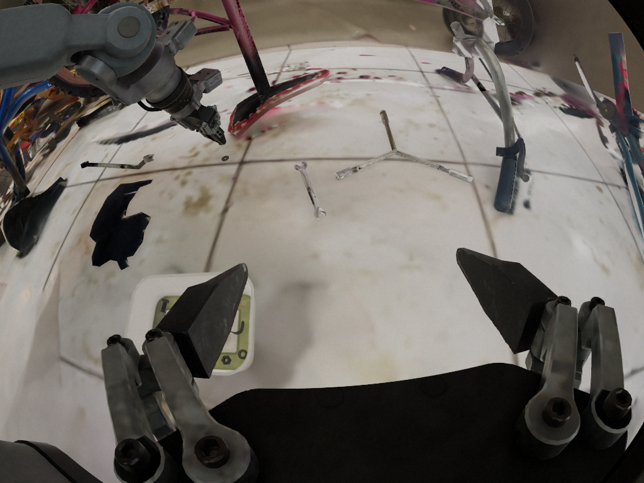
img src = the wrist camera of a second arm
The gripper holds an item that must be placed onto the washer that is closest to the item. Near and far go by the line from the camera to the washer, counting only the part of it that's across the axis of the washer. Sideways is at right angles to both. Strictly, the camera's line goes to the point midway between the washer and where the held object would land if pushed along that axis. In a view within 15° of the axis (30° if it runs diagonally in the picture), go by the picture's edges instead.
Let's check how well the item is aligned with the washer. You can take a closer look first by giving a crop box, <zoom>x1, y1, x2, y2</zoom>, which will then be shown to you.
<zoom>170, 100, 270, 200</zoom>
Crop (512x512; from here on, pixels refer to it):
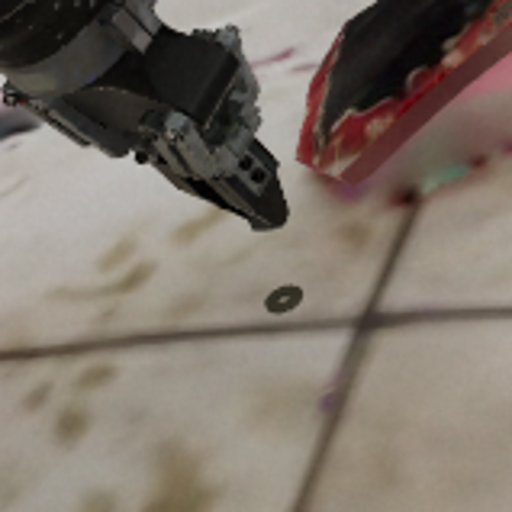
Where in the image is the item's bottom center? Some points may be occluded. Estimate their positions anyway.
(268, 219)
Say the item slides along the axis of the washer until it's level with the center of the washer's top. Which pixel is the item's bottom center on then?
(294, 285)
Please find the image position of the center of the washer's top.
(283, 297)
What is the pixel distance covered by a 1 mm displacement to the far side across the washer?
1.4
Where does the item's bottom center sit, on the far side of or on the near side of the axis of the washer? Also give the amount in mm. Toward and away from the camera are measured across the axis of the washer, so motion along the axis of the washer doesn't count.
Hard to tell from this view: somewhere between 0 mm and 10 mm to the far side. A closer look or another angle would help.
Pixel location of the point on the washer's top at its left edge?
(264, 305)
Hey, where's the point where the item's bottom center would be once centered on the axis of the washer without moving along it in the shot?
(256, 231)
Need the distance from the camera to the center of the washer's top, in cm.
59.4 cm
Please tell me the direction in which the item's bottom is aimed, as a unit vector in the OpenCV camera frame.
[-0.02, 0.49, 0.87]
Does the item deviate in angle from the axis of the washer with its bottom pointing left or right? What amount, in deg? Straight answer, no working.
Left, 4 degrees
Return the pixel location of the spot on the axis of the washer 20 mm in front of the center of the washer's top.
(267, 259)
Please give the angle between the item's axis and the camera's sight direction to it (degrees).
52 degrees
